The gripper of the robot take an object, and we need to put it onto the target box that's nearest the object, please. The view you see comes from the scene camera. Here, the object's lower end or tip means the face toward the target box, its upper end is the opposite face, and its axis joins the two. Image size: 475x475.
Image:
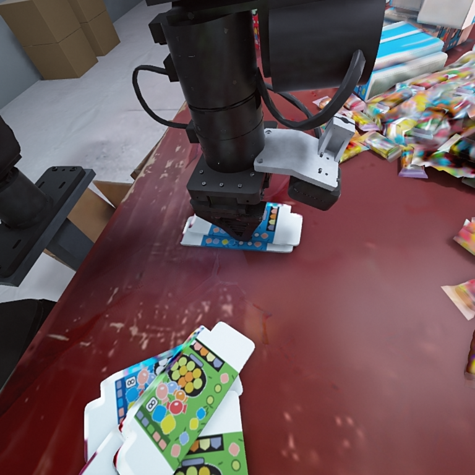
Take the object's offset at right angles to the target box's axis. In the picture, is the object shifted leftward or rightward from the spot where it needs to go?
It's shifted rightward.

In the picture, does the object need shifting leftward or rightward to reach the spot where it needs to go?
It needs shifting leftward.

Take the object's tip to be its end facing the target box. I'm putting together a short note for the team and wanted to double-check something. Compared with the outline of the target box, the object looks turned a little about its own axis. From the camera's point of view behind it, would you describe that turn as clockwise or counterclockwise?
Clockwise

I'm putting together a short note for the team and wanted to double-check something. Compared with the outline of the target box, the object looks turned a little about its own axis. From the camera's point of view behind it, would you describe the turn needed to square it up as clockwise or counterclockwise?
Counterclockwise

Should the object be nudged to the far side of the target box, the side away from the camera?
No

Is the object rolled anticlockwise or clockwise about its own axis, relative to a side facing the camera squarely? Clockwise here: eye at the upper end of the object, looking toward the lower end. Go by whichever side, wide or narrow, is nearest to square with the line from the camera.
clockwise
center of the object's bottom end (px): (245, 220)
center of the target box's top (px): (237, 227)
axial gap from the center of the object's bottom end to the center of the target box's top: 1.0 mm
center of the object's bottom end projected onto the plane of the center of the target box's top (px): (245, 220)
